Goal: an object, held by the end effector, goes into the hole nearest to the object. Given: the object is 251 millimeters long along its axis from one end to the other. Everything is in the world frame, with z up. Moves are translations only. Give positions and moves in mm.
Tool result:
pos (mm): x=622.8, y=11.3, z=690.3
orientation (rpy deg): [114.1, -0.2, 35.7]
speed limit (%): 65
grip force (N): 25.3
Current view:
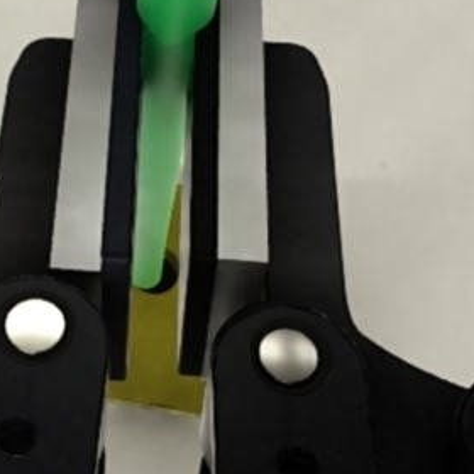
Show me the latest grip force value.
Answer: 25.3 N
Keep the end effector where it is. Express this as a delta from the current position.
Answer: x=0.0, y=0.0, z=0.0
